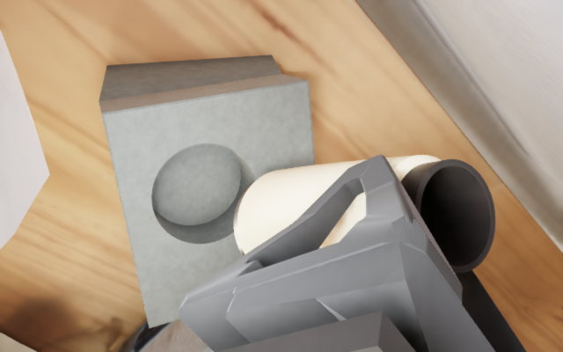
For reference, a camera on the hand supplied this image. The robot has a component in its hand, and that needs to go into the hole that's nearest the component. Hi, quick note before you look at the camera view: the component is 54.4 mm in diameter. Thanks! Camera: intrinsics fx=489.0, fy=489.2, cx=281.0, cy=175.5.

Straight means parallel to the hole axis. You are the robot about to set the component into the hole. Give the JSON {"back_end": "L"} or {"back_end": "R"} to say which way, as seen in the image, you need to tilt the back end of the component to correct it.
{"back_end": "L"}
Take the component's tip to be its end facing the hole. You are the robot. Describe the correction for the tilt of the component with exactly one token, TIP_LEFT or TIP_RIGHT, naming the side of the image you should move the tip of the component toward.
TIP_RIGHT
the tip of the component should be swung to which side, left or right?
right
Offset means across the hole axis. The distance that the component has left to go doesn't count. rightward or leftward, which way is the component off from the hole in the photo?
rightward
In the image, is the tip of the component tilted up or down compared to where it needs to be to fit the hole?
down
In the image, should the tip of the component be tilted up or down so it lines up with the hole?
up
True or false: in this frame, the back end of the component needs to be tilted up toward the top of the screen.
False
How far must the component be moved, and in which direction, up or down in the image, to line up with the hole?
8 mm up
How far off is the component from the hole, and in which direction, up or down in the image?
8 mm down
